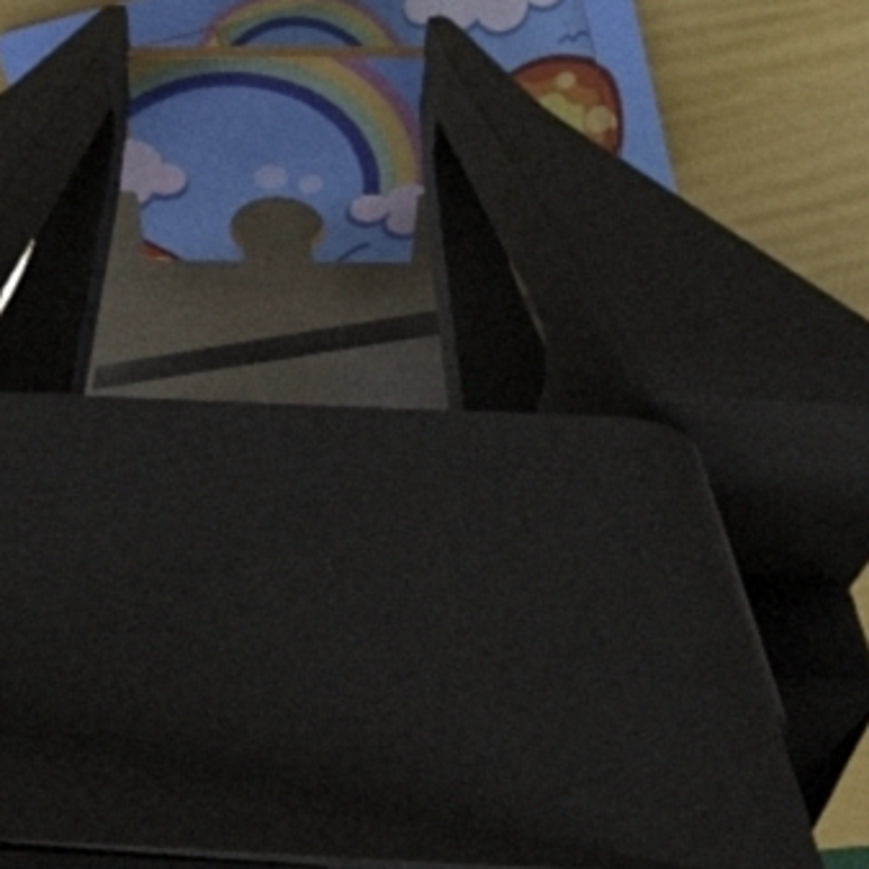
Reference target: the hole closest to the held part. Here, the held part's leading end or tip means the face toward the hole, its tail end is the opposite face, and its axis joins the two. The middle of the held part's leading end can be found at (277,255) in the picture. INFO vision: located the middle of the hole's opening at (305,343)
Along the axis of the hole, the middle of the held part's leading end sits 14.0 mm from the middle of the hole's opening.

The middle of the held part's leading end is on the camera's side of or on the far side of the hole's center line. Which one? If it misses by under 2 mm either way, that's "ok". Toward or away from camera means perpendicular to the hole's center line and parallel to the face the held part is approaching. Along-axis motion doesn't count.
Far side
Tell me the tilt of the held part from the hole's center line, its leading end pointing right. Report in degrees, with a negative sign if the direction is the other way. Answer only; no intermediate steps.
-16
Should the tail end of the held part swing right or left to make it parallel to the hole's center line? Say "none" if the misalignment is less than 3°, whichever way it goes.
Left
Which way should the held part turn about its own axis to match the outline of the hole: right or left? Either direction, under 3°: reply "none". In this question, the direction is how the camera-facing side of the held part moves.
none
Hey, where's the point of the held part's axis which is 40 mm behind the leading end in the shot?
(274,64)
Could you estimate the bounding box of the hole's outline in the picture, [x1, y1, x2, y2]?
[91, 293, 538, 390]
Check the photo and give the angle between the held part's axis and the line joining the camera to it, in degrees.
40°
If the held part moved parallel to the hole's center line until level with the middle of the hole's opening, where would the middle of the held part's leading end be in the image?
(302,308)
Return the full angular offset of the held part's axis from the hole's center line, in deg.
16°
